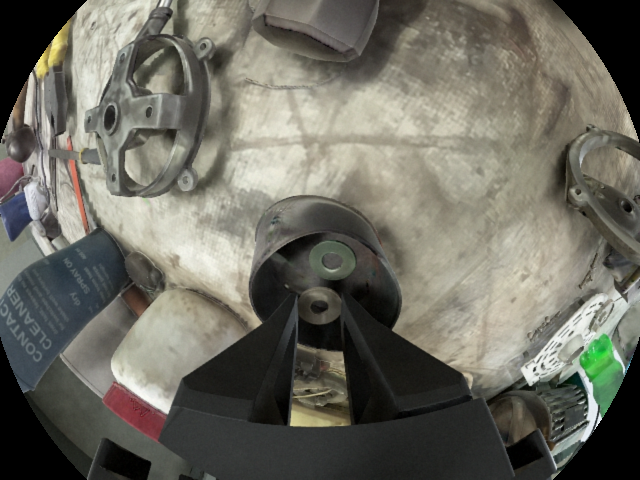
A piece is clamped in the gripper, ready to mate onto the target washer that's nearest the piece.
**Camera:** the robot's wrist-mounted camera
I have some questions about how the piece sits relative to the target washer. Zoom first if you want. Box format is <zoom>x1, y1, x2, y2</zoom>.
<zoom>240, 230, 380, 370</zoom>
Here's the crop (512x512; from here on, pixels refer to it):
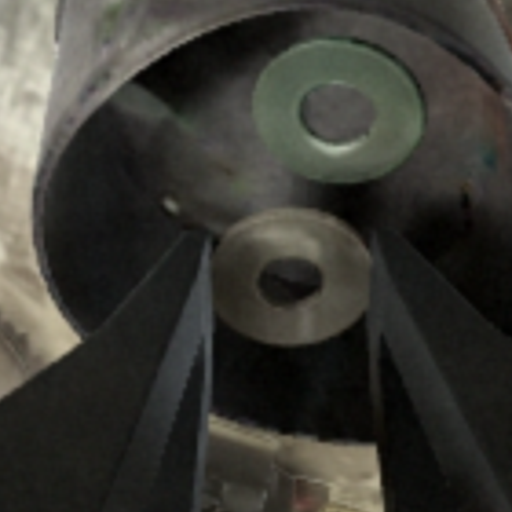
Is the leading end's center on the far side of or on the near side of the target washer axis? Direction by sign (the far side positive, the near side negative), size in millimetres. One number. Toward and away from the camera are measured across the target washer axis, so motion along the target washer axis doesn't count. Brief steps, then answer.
Leading end at (290, 275), target washer at (338, 116)
Gap along the axis ≈ 21.4 mm
Pushed straight on, it lands at (310, 180)
Its miss has a component of 67.8 px to the far side
Scale that way ≈ 5.12 px/mm
Offset = 67.8 / 5.12 = 13.2 mm
Final answer: 13.2
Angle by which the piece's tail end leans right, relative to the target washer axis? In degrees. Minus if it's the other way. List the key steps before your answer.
Leading end at (290, 275)
10 mm back along its center line: (291, 322)
If it were straight, that would be at (278, 328)
The difference has a component of 11.2 px right
At about 7.68 px/mm, that's 11.2 / 7.68 = 1.5 mm
Its tail end leans asin(1.5 / 10) = 9° that way, so its leading end points left
Final answer: 9
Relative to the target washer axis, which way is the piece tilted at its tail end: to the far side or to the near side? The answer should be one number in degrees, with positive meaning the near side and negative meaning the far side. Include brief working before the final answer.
Leading end at (290, 275)
10 mm back along its center line: (291, 322)
If it were straight, that would be at (278, 328)
The difference has a component of 7.4 px to the near side
At about 4.86 px/mm, that's 7.4 / 4.86 = 1.5 mm
Its tail end leans asin(1.5 / 10) = 9° that way, so its leading end points to the far side
Final answer: 9
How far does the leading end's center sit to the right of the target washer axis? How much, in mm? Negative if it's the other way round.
-2.4
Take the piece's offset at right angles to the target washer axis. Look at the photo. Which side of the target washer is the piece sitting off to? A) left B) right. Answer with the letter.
A
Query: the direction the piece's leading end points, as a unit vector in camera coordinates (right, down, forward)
[-0.02, -0.37, 0.93]
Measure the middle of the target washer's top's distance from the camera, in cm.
12.7 cm
